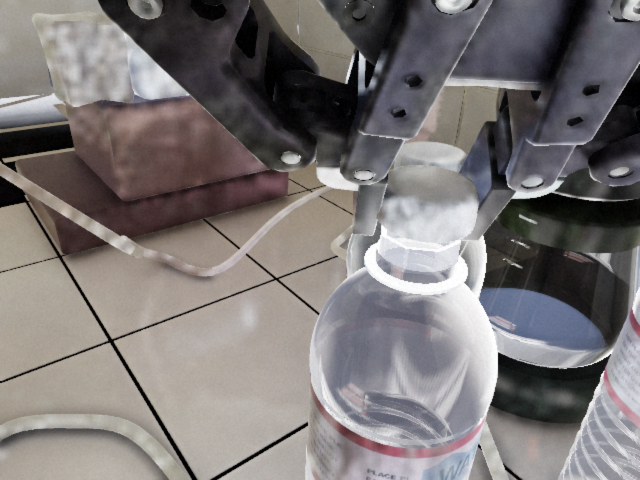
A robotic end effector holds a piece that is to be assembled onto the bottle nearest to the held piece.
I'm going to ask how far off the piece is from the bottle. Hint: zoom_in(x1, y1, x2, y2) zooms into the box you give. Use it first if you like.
zoom_in(340, 150, 490, 300)
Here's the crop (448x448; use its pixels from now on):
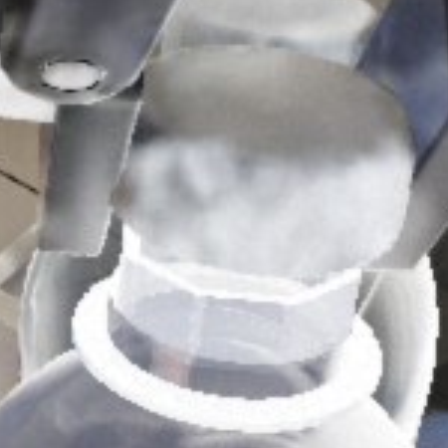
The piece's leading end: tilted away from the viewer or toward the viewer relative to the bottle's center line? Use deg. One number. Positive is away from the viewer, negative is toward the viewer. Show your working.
If it were straight, the piece would be seen about 65° from end-on
It's seen about 61° from end-on
Its tail end leans 65 - 61 = 4° toward the viewer, so its leading end points away from the viewer
Answer: +4
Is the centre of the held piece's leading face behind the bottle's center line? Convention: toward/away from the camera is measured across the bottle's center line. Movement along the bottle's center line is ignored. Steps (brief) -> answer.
Leading end at (250, 201), bottle at (239, 243)
Gap along the axis ≈ 3.1 mm
Pushed straight on, it lands at (246, 228)
Its miss has a component of 16.4 px away from the viewer
Scale that way ≈ 4.39 px/mm
Offset = 16.4 / 4.39 = 3.7 mm
Answer: Yes
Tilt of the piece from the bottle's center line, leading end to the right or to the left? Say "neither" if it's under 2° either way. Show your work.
Leading end at (250, 201)
10 mm back along its center line: (266, 112)
If it were straight, that would be at (264, 110)
The difference has a component of 1.4 px to the right
At about 10.35 px/mm, that's 1.4 / 10.35 = 0.1 mm
Its tail end leans asin(0.1 / 10) = 1° that way, so its leading end points to the left
Answer: neither
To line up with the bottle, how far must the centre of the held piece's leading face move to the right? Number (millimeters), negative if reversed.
-0.4
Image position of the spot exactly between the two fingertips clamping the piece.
(221, 181)
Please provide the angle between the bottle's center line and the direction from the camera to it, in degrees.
63°
